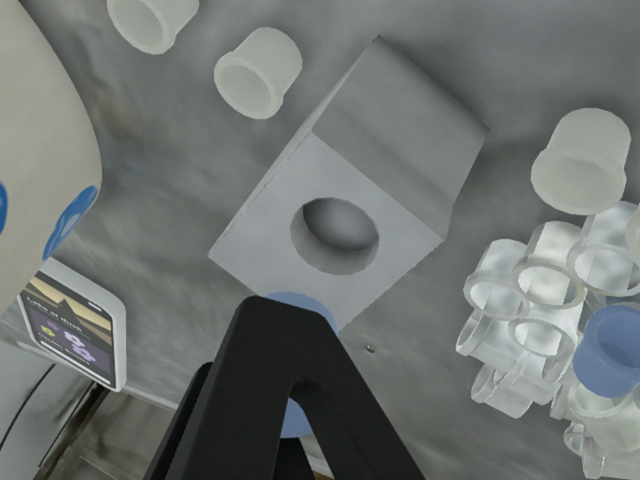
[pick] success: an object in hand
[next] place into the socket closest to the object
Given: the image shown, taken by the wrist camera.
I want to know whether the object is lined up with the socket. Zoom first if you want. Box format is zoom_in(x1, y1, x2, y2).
zoom_in(190, 160, 460, 430)
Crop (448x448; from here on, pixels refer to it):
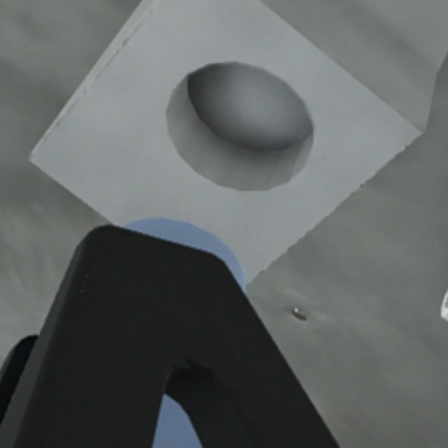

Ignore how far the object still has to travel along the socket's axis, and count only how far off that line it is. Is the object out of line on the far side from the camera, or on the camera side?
On the camera side, 3.6 mm.

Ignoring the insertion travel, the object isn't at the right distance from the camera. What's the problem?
It's too close to the camera.

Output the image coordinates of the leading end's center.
[170, 275]

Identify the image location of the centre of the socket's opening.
[239, 128]

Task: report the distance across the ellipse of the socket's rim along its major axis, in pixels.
152 px

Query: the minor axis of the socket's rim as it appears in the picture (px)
123 px

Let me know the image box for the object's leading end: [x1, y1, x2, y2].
[95, 214, 246, 332]

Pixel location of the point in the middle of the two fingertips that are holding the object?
[112, 297]

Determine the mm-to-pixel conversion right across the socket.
7.4

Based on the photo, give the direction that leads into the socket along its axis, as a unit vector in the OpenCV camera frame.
[0.26, -0.53, 0.81]

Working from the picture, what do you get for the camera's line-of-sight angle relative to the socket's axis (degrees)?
35°

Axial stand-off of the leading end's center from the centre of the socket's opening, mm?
35.4 mm

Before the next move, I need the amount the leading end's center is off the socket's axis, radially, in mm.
3.6 mm
